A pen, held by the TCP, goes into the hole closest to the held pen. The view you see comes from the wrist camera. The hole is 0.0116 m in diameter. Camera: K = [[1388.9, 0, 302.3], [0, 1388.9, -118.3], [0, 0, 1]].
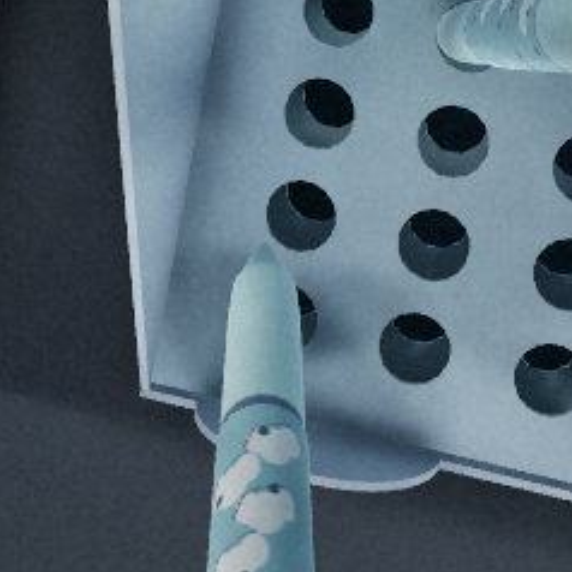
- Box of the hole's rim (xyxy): [265, 180, 335, 251]
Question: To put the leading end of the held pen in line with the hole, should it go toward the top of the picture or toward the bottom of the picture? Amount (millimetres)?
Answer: Up, 3.0 mm
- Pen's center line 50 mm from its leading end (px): (261, 433)
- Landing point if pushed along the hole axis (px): (277, 233)
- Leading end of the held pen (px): (264, 249)
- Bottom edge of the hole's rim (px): (300, 252)
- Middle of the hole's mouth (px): (300, 216)
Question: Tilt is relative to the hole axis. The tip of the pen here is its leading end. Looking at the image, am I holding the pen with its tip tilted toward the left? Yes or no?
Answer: Yes
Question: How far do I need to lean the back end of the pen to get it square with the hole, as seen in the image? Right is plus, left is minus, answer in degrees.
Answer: -10.1°
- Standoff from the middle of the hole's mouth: 10.9 mm
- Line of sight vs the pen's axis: 25.5 degrees
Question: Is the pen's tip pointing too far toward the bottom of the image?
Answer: No
